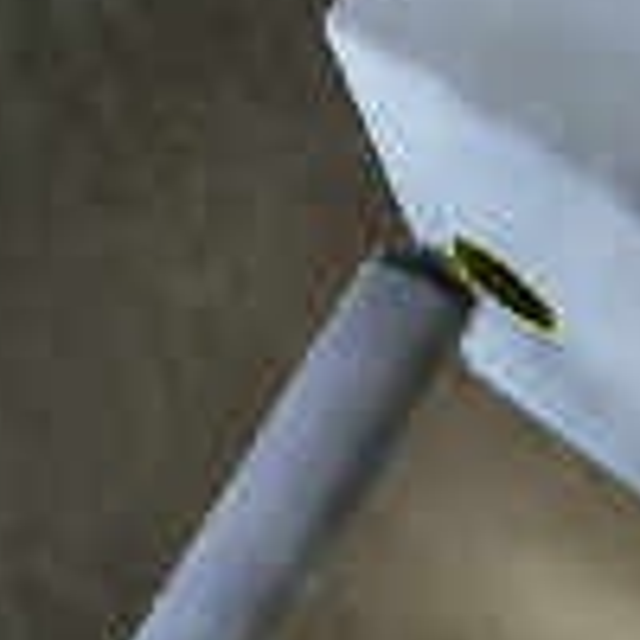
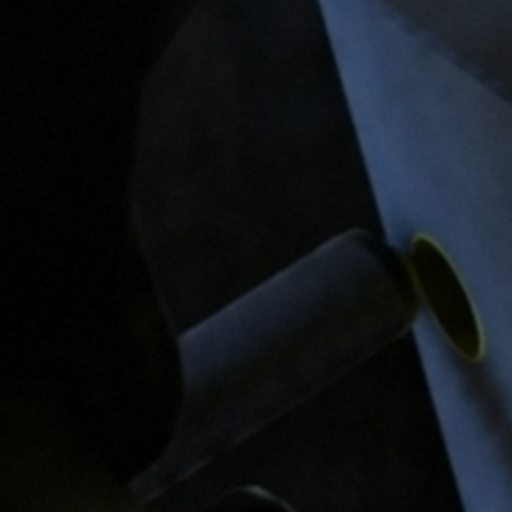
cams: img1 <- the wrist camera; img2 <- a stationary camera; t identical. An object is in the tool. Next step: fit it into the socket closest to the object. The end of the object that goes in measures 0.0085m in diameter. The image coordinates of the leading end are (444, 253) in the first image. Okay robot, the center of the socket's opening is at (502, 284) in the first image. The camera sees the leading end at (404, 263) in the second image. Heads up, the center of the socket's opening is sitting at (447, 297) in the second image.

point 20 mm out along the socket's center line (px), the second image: (202, 415)
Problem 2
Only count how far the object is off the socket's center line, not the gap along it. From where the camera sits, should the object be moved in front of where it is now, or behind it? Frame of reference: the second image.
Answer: in front
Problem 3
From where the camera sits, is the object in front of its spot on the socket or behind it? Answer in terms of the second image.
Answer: behind
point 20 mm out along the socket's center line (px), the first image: (302, 498)
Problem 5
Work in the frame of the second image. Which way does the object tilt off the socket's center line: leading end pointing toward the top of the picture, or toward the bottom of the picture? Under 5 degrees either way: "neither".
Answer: up
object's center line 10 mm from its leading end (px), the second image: (299, 331)
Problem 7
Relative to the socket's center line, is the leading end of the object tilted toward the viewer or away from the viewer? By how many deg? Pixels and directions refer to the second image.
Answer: 10 degrees away
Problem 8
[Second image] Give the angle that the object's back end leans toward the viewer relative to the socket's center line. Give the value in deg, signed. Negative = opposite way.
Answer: 10
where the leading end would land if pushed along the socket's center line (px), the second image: (416, 257)
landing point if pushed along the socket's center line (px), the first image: (454, 242)
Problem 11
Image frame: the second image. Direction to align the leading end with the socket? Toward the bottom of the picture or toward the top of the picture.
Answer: down
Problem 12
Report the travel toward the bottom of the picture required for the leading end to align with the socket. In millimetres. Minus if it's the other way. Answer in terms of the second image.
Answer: 4
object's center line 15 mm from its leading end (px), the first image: (331, 437)
